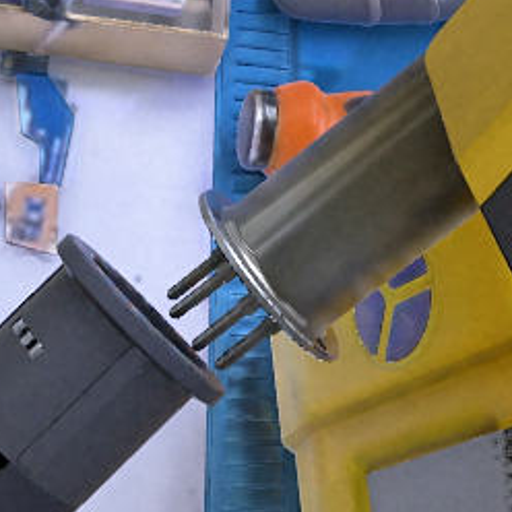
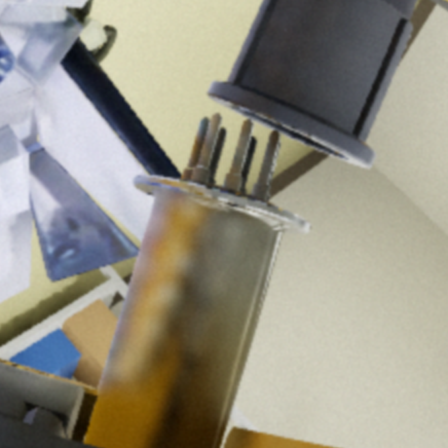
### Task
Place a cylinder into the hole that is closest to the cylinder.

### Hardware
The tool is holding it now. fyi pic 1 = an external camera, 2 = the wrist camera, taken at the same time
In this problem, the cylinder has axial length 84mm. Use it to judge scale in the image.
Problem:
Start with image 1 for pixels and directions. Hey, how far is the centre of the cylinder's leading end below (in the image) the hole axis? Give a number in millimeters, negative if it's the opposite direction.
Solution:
+6.5
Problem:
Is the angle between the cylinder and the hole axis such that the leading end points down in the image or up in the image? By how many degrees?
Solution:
6° up
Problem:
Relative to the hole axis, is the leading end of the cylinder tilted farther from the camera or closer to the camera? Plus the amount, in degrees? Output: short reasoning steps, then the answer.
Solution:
If it were straight, the cylinder would be seen about 87° from end-on
It's seen about 75° from end-on
Its tail end leans 87 - 75 = 12° closer to the camera, so its leading end points farther from the camera
Answer: 12° farther
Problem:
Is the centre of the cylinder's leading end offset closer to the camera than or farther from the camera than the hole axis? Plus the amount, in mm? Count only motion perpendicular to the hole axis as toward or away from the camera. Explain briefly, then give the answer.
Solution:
Image 1: leading end at x=195, y=332, hole at x=148, y=312
Image 2: leading end at x=243, y=126, hole at x=288, y=132
Let g be the gap along the axis, d the offset away from image 1's camera, and s the offset downward in image 1
s ≈ 6.5 mm
In image 1 it looks 2.7 mm out along the axis: 1.0 g + 0.07 d = 2.7
In image 2 it looks -6.9 mm across the axis (right is positive): -0.94 d - 0.33 s = -6.9
Solving: g = 2.3 mm, d = 5.1 mm
Answer: 5.1 mm farther
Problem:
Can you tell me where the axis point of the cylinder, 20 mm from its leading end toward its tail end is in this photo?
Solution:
x=308, y=244
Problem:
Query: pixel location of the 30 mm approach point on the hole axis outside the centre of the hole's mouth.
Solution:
x=308, y=156
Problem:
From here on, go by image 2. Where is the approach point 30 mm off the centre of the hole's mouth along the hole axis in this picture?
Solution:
x=211, y=295
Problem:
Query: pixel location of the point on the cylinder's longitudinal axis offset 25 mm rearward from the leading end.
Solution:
x=201, y=278
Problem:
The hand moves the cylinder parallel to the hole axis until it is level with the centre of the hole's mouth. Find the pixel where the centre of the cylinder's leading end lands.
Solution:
x=249, y=113
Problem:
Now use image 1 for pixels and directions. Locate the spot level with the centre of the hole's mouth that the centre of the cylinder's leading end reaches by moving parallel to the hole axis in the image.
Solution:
x=183, y=344
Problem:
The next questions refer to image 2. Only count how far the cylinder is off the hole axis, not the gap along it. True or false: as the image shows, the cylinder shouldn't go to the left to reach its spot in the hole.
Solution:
True
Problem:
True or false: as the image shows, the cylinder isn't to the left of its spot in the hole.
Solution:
False
